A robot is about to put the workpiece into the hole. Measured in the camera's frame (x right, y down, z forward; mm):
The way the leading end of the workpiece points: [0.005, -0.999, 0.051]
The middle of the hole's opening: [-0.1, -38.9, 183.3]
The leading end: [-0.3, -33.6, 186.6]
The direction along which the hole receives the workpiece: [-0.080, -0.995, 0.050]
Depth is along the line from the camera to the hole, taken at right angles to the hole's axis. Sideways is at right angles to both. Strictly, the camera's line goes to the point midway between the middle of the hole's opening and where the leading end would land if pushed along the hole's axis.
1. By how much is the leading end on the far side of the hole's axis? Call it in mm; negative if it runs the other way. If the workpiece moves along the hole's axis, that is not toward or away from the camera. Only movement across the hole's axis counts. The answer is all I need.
3.6

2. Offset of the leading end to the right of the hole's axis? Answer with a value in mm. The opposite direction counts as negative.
-0.6

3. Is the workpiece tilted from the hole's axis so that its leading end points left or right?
right
